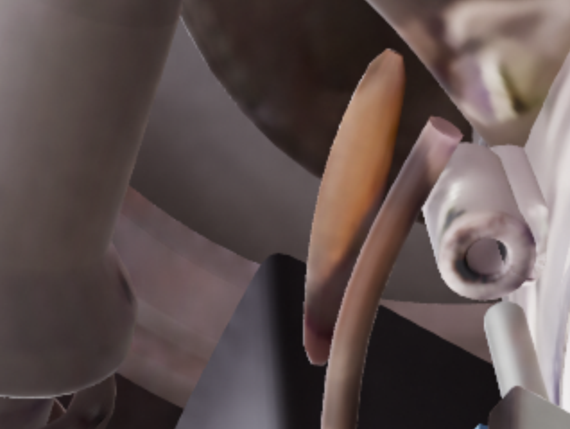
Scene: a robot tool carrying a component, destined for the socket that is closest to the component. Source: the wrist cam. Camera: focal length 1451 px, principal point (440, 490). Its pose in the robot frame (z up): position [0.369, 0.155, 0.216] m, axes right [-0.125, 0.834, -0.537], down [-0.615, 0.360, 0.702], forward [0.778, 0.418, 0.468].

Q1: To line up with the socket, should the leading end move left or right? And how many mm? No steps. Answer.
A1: 0.3 mm right
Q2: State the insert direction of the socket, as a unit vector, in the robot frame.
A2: [1.00, 0.00, 0.00]
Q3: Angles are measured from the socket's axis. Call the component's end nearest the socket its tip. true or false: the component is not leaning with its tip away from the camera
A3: true
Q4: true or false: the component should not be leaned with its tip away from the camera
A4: false
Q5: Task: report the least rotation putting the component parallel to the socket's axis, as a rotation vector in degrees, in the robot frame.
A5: [0, -6, 5]
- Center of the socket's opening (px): (488, 258)
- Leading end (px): (503, 315)
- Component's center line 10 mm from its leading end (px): (516, 362)
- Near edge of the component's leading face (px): (498, 299)
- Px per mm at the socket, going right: 6.7
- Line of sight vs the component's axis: 40°
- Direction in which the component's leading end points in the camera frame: [-0.14, -0.71, 0.69]
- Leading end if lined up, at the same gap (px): (505, 315)
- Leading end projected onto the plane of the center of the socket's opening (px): (486, 259)
